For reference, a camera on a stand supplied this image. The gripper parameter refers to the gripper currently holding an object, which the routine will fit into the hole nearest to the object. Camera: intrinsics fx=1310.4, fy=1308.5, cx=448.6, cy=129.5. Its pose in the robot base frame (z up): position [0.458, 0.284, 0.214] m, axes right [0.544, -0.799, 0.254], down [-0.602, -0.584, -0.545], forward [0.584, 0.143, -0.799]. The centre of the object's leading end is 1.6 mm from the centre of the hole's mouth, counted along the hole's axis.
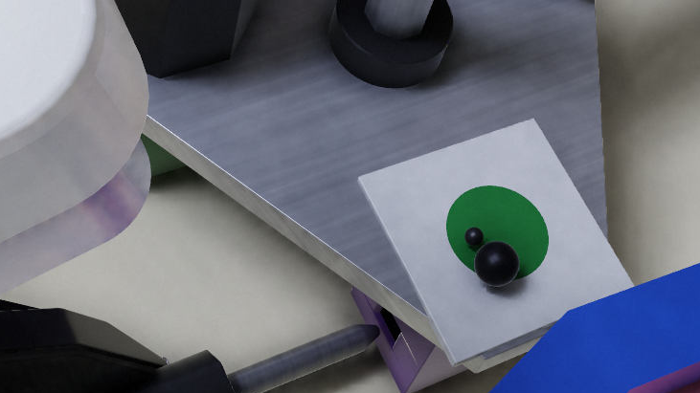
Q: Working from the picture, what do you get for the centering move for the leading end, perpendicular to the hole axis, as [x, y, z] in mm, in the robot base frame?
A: [0.0, 0.1, 2.0]
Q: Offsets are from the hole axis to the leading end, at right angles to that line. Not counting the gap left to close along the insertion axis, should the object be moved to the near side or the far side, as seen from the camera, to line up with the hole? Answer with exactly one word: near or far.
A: near
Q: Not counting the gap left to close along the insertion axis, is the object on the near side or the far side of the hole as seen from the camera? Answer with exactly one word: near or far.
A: far
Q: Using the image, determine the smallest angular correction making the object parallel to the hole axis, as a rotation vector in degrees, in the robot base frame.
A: [0, 0, -1]
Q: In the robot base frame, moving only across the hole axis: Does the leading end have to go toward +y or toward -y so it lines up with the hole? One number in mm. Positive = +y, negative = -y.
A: 0.1
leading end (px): [378, 329]
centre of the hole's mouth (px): [388, 321]
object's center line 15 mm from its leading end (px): [301, 360]
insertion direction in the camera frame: [0.86, -0.28, 0.44]
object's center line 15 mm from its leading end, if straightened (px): [300, 359]
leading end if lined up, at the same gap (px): [380, 324]
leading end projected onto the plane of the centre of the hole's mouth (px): [386, 326]
